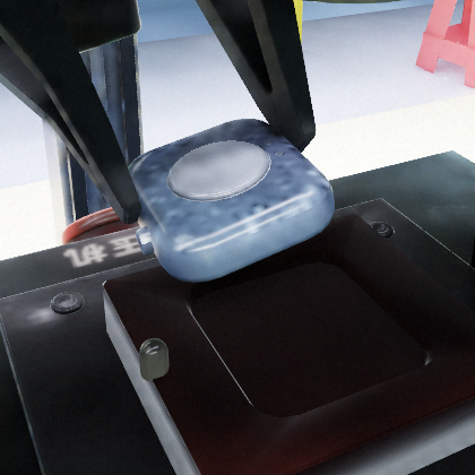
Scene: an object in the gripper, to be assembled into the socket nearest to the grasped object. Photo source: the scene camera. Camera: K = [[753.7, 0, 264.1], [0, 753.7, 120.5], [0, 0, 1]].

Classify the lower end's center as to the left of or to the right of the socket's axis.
left
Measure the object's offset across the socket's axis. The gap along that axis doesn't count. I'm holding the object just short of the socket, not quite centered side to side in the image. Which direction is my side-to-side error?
Leftward.
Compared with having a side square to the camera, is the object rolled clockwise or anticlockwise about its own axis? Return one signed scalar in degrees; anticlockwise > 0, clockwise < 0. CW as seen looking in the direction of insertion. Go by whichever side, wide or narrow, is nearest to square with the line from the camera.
14
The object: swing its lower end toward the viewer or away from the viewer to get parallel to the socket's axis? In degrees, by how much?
6° toward
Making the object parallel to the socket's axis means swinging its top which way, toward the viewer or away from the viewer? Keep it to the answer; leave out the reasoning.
away
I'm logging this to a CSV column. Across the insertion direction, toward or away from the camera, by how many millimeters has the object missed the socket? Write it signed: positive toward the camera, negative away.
2
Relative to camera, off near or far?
Near
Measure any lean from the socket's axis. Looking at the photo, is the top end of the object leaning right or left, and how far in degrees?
Left, 10°
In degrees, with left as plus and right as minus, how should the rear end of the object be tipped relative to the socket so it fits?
-10°
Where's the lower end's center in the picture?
(227, 207)
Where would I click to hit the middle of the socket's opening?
(304, 320)
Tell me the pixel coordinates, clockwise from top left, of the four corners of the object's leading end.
(122, 193), (264, 138), (350, 224), (179, 299)
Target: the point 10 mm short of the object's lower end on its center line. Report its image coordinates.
(218, 171)
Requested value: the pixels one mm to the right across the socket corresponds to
4.1
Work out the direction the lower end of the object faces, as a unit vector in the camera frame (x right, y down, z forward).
[0.17, 0.86, 0.48]
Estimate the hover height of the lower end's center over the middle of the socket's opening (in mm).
32
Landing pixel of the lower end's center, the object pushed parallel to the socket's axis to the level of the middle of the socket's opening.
(229, 323)
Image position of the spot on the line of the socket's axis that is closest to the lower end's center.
(308, 204)
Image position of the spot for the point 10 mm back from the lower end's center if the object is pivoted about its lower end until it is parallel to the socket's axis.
(227, 168)
